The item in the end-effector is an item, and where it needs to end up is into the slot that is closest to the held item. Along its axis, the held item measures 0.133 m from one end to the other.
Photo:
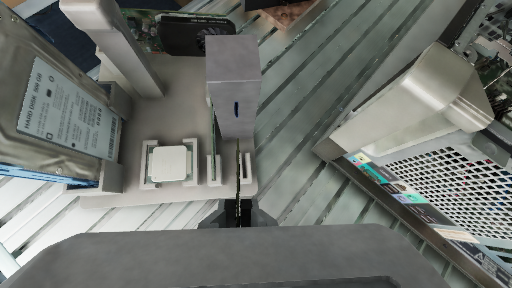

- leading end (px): (238,143)
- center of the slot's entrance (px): (236,110)
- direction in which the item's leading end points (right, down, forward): [-0.02, -0.96, 0.28]
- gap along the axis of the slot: 33.2 mm
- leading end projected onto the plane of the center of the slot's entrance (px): (235,109)
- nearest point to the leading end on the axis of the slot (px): (238,144)
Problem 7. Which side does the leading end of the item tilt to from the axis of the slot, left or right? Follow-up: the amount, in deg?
right, 4°
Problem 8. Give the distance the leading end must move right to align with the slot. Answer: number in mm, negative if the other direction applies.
0.5
